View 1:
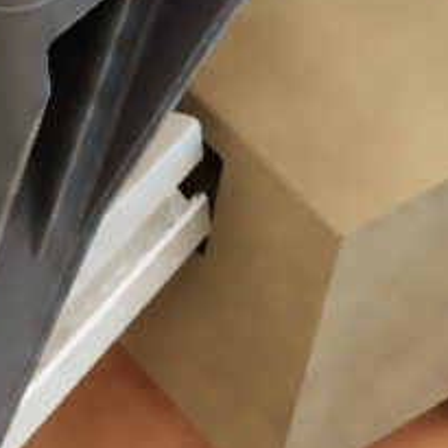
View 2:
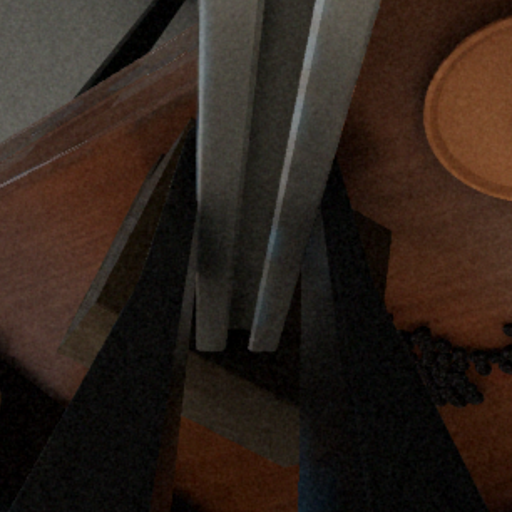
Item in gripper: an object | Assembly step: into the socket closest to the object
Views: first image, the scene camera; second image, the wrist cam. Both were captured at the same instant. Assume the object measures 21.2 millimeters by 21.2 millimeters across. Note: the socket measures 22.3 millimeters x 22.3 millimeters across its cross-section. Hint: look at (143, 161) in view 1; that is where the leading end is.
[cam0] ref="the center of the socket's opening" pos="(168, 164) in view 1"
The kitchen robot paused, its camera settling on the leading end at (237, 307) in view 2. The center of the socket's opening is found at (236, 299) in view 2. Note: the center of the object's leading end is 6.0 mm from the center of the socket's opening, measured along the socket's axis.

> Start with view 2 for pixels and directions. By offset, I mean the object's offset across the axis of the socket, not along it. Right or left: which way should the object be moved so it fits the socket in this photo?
right
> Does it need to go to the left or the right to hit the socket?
right
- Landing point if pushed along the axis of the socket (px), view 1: (174, 146)
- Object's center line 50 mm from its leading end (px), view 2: (250, 217)
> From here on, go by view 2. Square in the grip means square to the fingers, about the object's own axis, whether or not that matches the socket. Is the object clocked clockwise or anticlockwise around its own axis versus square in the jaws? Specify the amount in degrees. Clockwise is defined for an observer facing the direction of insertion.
Anticlockwise, 0.4 deg
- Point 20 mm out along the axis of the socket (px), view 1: (63, 216)
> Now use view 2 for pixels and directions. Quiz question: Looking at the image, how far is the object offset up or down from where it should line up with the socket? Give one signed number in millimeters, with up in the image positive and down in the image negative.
-4 mm
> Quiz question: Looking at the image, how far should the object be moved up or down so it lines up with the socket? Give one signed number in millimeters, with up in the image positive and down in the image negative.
+4 mm
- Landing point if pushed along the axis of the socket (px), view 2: (229, 314)
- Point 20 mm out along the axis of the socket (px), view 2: (267, 275)
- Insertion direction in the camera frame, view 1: [0.79, -0.39, 0.48]
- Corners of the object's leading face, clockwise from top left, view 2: (201, 267), (275, 269), (277, 351), (195, 350)
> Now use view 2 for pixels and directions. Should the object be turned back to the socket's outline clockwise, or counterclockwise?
clockwise
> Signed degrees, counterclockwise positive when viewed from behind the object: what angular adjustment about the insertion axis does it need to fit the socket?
-17.4
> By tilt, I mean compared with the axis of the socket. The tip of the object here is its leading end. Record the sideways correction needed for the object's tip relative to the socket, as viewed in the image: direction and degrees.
Left, 21.0°
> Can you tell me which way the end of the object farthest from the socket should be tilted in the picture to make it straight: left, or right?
Right
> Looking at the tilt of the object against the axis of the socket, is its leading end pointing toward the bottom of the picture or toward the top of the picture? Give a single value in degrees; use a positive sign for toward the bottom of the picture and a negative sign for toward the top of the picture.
2.4
